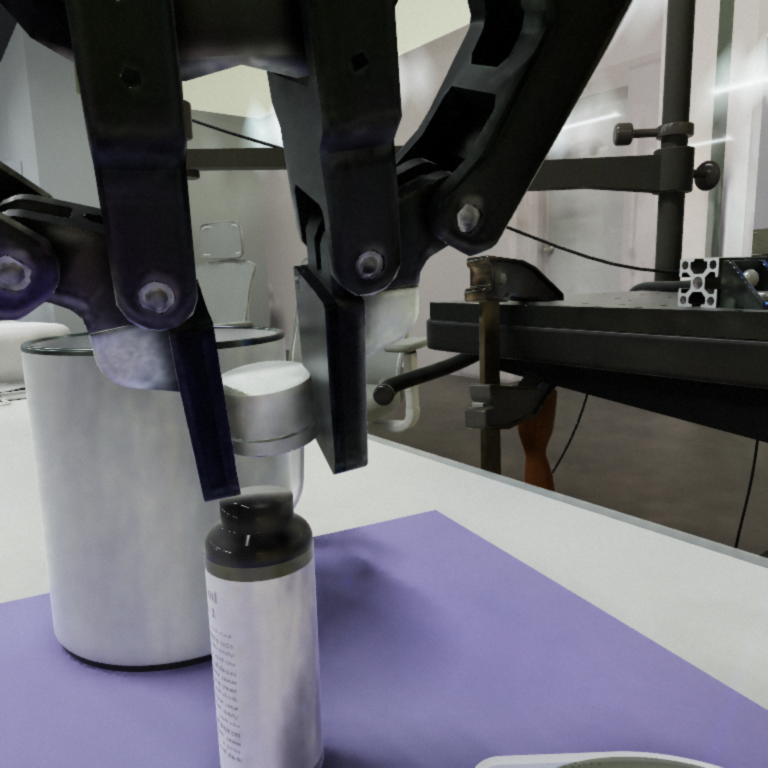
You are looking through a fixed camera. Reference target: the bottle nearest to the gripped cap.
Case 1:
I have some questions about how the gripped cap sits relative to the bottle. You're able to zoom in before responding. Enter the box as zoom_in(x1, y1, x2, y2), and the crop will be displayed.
zoom_in(170, 340, 370, 540)
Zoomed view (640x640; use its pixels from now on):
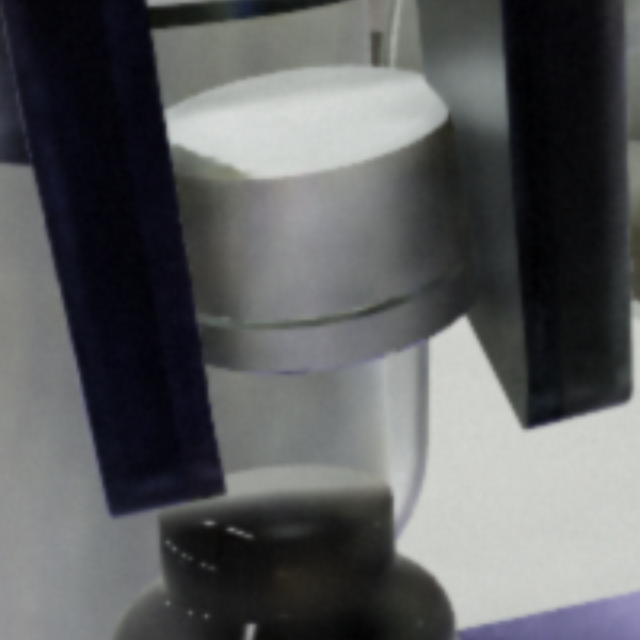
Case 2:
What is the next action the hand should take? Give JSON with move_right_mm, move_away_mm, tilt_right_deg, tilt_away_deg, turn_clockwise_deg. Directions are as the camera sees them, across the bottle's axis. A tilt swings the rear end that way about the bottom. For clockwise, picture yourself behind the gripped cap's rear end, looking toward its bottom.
{"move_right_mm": -4.1, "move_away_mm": 2.2, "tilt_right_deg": 6, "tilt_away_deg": 10, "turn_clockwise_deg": 0}
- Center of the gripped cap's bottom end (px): (326, 301)
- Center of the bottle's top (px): (276, 502)
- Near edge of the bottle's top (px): (277, 543)
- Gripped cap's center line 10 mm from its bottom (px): (304, 164)
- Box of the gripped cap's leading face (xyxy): [163, 236, 486, 377]
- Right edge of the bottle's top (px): (394, 492)
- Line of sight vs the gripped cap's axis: 66°
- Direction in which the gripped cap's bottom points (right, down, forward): [0.08, 0.93, 0.36]
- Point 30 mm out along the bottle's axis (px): (251, 73)
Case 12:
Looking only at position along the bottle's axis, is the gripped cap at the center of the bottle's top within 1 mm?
No
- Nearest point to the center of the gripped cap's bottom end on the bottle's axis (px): (264, 298)
